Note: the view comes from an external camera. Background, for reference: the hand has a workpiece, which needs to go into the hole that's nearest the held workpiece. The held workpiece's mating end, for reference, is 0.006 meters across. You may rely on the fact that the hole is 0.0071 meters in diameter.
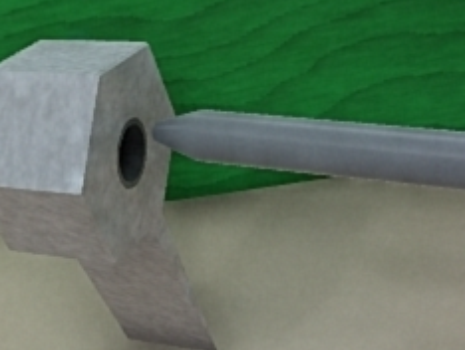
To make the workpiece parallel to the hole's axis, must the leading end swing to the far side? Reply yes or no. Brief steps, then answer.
If it were straight, the workpiece would be seen about 66° from end-on
It's seen about 63° from end-on
Its tail end leans 66 - 63 = 3° to the near side, so its leading end points to the far side
So: no
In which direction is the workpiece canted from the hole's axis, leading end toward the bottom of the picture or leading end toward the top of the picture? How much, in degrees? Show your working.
Leading end at (154, 130)
30 mm back along its center line: (405, 155)
If it were straight, that would be at (410, 147)
The difference has a component of 8.5 px toward the bottom of the picture
At about 9.48 px/mm, that's 8.5 / 9.48 = 0.9 mm
Its tail end leans asin(0.9 / 30) = 2° that way, so its leading end points toward the top of the picture
So: up, 2 deg
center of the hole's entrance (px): (132, 153)
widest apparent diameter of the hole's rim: 59 px
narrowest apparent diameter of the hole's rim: 25 px
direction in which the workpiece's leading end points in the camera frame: [-0.82, -0.17, 0.54]
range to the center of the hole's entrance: 14.6 cm
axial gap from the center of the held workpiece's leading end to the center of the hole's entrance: 2.6 mm
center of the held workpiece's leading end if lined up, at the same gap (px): (151, 154)
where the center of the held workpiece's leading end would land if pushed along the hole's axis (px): (135, 129)
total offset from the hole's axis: 2.9 mm
